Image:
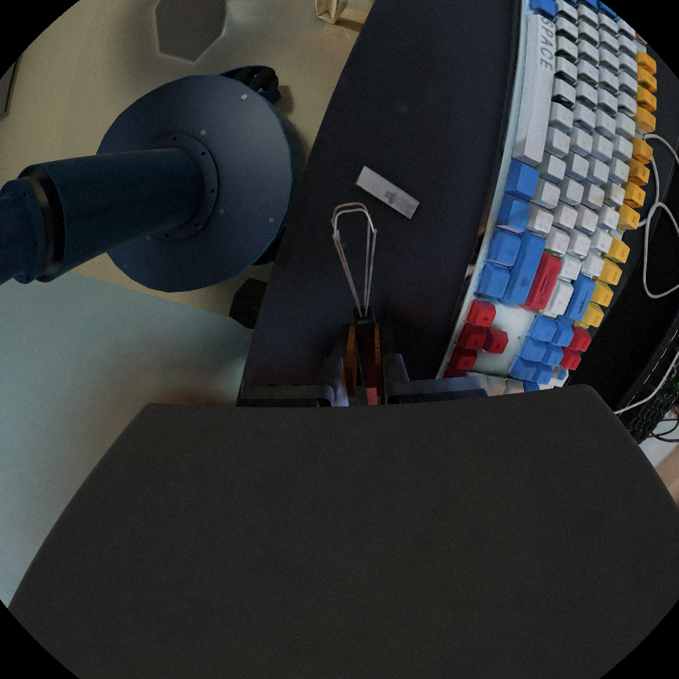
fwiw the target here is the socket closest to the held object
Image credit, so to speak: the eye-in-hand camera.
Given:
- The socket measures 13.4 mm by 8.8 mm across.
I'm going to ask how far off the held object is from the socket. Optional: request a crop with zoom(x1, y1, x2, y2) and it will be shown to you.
zoom(340, 350, 440, 450)
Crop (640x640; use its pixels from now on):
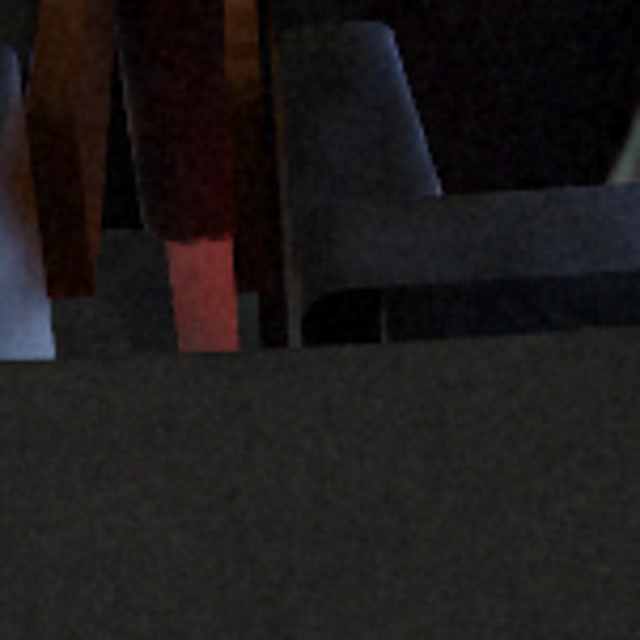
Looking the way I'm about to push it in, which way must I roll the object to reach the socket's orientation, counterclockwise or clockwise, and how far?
Clockwise, 5.5°.
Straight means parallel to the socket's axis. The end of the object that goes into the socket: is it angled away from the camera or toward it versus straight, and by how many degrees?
Away from the camera, 4.2°
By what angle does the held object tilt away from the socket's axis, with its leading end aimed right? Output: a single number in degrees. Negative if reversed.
11.5
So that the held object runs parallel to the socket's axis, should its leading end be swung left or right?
Left
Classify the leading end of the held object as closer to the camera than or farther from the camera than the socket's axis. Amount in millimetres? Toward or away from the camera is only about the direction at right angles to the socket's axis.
2.6 mm farther
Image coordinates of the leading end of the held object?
(206, 341)
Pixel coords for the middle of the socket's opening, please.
(172, 366)
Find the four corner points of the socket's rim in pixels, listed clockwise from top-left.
(131, 310), (212, 315), (215, 423), (131, 419)
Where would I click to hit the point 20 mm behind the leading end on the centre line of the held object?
(195, 235)
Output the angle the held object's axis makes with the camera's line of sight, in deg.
30.9
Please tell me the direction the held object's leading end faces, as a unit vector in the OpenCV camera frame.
[0.14, 0.68, 0.72]
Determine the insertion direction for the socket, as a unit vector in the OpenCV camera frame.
[-0.07, 0.69, 0.72]
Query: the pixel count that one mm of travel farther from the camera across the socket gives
8.0
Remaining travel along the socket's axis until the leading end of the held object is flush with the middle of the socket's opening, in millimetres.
2.4 mm
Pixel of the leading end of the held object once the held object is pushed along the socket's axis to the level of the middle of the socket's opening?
(202, 353)
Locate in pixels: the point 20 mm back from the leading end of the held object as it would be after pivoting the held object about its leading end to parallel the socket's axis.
(239, 233)
